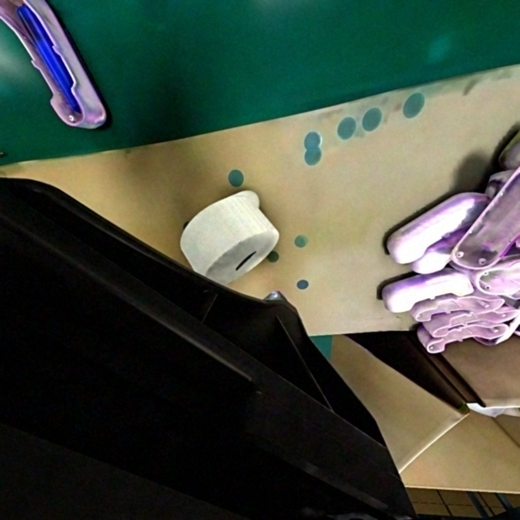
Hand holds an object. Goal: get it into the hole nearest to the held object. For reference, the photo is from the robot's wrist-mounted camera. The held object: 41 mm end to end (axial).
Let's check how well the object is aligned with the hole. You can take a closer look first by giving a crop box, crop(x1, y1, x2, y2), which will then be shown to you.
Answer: crop(210, 230, 310, 330)
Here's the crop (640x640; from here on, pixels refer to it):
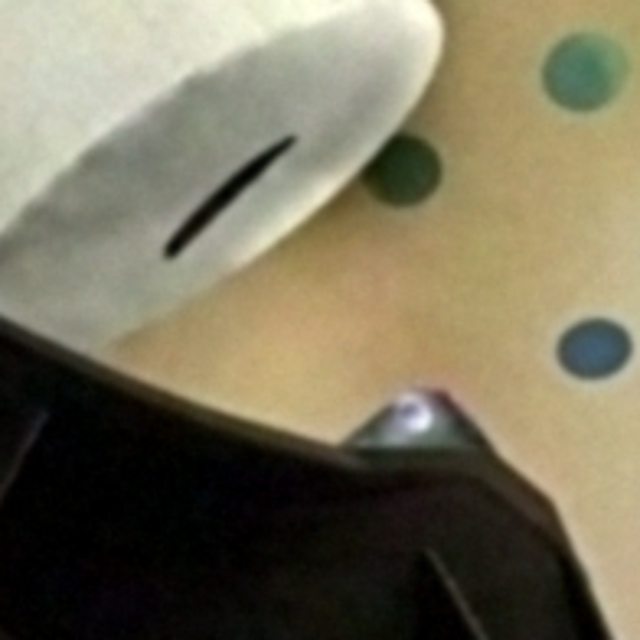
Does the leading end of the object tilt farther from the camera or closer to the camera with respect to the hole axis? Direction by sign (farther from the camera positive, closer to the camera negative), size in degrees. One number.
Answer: -1
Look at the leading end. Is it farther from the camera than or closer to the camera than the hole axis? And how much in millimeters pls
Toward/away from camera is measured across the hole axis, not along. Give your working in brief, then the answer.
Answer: Leading end at [371, 417], hole at [218, 201]
Gap along the axis ≈ 32.9 mm
Pushed straight in, it lands at [221, 210]
Its miss has a component of 8.4 px farther from the camera
Scale that way ≈ 2.29 px/mm
Offset = 8.4 / 2.29 = 3.7 mm
So: Farther, 3.7 mm
